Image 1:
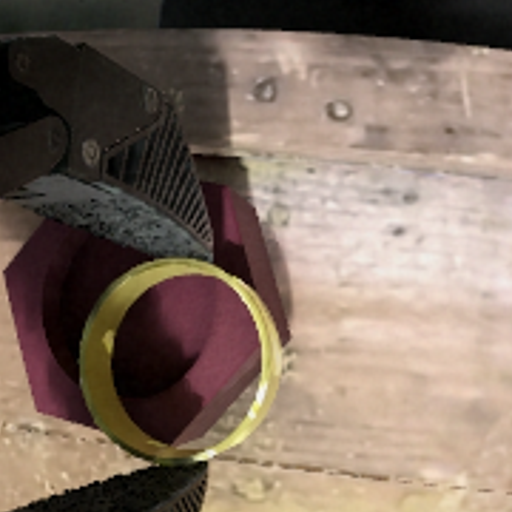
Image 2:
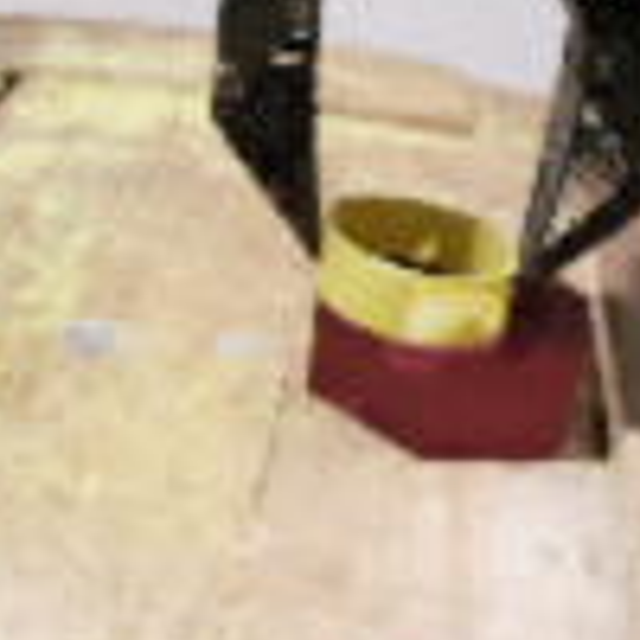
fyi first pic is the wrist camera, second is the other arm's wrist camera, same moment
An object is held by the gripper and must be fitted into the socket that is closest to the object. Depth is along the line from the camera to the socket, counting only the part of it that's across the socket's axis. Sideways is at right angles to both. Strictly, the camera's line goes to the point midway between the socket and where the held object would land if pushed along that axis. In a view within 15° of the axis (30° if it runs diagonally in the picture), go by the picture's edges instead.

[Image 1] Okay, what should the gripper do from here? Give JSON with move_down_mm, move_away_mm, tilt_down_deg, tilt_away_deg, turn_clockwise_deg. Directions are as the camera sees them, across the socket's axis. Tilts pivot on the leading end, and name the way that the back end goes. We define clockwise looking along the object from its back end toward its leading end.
{"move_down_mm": -15.1, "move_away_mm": 23.5, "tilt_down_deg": 1, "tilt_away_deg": 3, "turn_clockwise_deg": 0}

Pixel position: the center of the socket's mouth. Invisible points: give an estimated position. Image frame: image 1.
[124, 301]

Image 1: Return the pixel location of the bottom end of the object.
[191, 361]

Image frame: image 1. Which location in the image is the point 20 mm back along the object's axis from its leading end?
[170, 360]

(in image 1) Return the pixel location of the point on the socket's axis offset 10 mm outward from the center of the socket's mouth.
[111, 298]

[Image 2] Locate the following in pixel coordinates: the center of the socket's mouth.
[461, 289]

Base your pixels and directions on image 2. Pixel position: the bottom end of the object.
[410, 298]

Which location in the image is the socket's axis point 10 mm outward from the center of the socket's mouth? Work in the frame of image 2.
[466, 259]

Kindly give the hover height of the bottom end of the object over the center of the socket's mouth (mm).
4.5 mm

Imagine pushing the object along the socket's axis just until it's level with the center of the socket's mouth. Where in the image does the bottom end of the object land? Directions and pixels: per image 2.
[408, 313]

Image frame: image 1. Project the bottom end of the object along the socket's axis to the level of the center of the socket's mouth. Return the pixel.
[196, 361]

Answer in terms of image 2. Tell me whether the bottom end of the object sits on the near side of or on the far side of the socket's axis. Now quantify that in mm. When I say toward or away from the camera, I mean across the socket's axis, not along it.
near side, 24.4 mm
